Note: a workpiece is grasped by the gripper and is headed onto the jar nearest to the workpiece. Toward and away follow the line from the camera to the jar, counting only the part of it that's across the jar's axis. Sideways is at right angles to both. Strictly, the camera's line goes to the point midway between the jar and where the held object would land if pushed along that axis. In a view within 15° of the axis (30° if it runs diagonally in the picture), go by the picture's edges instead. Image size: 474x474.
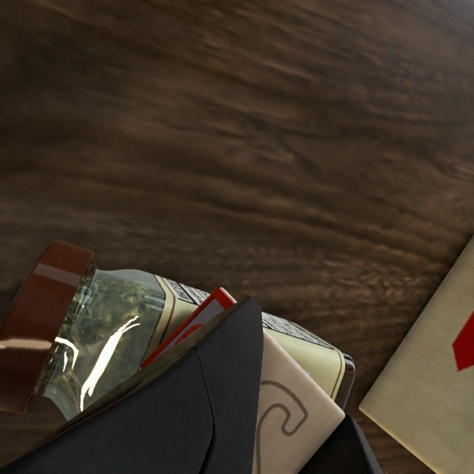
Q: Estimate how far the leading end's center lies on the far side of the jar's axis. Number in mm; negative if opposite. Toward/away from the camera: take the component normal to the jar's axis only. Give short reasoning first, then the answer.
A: Leading end at [218, 360], jar at [220, 391]
Gap along the axis ≈ 1.8 mm
Pushed straight on, it lands at [216, 357]
Its miss has a component of 29.1 px to the near side
Scale that way ≈ 3.19 px/mm
Offset = 29.1 / 3.19 = 9.1 mm
So: -9.1
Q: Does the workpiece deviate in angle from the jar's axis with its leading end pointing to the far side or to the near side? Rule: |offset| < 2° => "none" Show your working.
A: Leading end at [218, 360]
10 mm back along its center line: [227, 378]
If it were straight, that would be at [229, 376]
The difference has a component of 0.4 px to the far side
At about 3.63 px/mm, that's 0.4 / 3.63 = 0.1 mm
Its tail end leans asin(0.1 / 10) = 1° that way, so its leading end points to the near side
So: none
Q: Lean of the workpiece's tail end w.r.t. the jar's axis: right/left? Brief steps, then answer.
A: Leading end at [218, 360]
10 mm back along its center line: [227, 378]
If it were straight, that would be at [229, 376]
The difference has a component of 1.9 px left
At about 4.15 px/mm, that's 1.9 / 4.15 = 0.5 mm
Its tail end leans asin(0.5 / 10) = 3° that way, so its leading end points right
So: Left
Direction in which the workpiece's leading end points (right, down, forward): [-0.29, -0.09, 0.95]
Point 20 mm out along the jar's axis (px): [244, 434]
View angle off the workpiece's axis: 29°
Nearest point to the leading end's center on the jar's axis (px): [221, 394]
